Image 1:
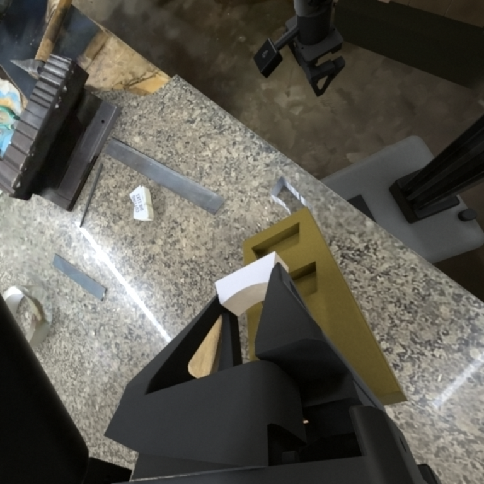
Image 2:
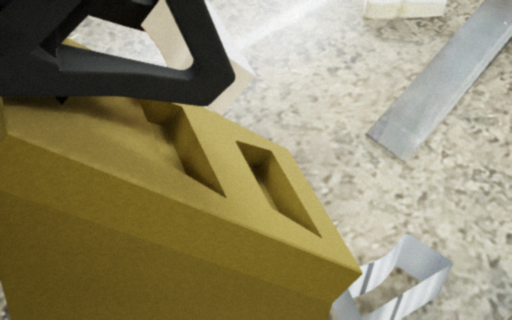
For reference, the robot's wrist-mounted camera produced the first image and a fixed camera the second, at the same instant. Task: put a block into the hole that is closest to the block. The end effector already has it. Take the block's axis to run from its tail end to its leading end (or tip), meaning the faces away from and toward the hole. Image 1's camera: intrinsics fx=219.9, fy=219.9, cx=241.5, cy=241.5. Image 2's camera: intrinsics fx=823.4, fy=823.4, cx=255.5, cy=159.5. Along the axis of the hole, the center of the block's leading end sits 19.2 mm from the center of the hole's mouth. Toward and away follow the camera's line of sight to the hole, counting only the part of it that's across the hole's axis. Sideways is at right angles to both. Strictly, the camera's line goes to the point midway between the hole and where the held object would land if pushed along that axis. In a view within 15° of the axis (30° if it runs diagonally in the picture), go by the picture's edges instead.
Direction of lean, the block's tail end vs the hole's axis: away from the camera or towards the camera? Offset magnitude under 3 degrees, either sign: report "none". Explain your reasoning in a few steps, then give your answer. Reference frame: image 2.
If it were straight, the block would be seen about 73° from end-on
It's seen about 73° from end-on
Its tail end leans 73 - 73 = 0°
Answer: none
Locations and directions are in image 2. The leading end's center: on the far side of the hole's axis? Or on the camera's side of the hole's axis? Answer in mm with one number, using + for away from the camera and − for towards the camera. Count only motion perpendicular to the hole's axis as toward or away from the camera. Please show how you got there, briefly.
Image 2: leading end at (177, 64), hole at (176, 137)
Image 1: leading end at (259, 293), hole at (286, 288)
Let g be the gap along the axis, d the offset away from image 2's camera, and s the offset to the right in image 2
s ≈ -16.0 mm
In image 2 it looks 19.3 mm out along the axis: 0.93 g + 0.36 d + 0.01 s = 19.3
In image 1 it looks -16.0 mm across the axis (right is positive): -0.51 d + 0.86 s = -16.0
Solving: g = 19.2 mm, d = 4.4 mm
Answer: 4.4
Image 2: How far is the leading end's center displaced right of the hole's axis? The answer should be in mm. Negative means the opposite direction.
-16.0
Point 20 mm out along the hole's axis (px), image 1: (273, 273)
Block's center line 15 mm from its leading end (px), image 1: (246, 282)
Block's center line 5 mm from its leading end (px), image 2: (186, 53)
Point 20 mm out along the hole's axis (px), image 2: (212, 95)
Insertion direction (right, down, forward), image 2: [-0.64, 0.70, 0.32]
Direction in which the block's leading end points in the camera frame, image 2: [-0.63, 0.71, 0.32]
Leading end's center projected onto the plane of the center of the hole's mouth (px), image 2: (144, 104)
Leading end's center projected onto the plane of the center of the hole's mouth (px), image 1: (273, 306)
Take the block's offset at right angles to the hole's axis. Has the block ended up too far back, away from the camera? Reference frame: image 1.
No
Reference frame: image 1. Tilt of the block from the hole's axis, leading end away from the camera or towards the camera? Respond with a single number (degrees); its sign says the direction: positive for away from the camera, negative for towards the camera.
0
